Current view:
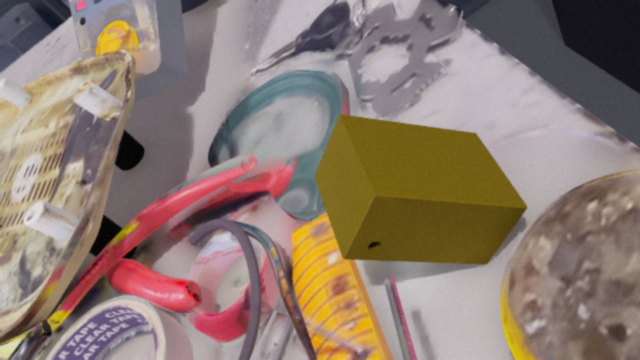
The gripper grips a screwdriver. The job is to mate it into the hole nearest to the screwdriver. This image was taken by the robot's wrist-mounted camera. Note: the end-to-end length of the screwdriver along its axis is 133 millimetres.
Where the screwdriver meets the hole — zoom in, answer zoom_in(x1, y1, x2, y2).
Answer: zoom_in(320, 190, 490, 360)
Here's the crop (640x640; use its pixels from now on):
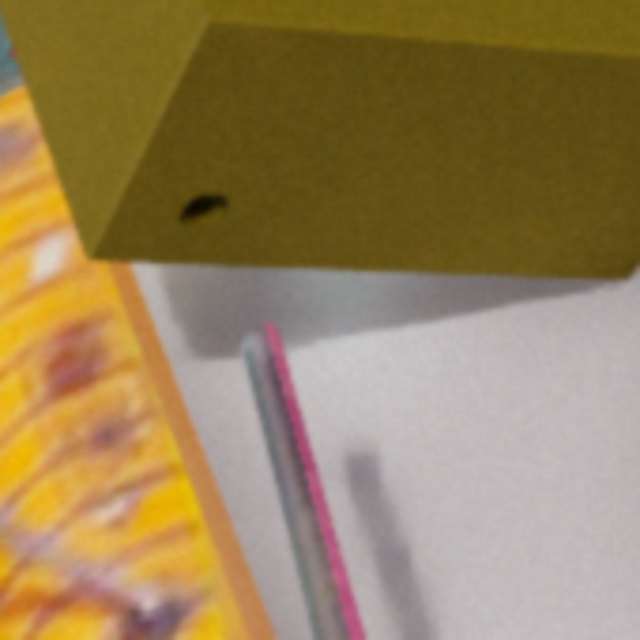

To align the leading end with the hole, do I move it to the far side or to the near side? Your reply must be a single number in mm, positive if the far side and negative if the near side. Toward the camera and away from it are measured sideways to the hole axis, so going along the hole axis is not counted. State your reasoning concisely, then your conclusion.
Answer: Leading end at [259, 339], hole at [205, 210]
Gap along the axis ≈ 22.6 mm
Pushed straight in, it lands at [187, 163]
Its miss has a component of 50.0 px to the near side
Scale that way ≈ 6.2 px/mm
Offset = 50.0 / 6.2 = 8.1 mm
Answer: 8.1

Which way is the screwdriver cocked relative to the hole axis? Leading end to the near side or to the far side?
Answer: Far side

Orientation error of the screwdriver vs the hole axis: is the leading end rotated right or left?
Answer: Right

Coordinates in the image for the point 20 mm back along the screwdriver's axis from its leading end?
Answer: [303, 483]

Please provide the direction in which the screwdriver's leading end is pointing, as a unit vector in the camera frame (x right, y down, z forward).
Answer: [-0.09, -0.47, 0.88]

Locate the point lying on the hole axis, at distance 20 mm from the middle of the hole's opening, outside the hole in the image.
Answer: [267, 363]
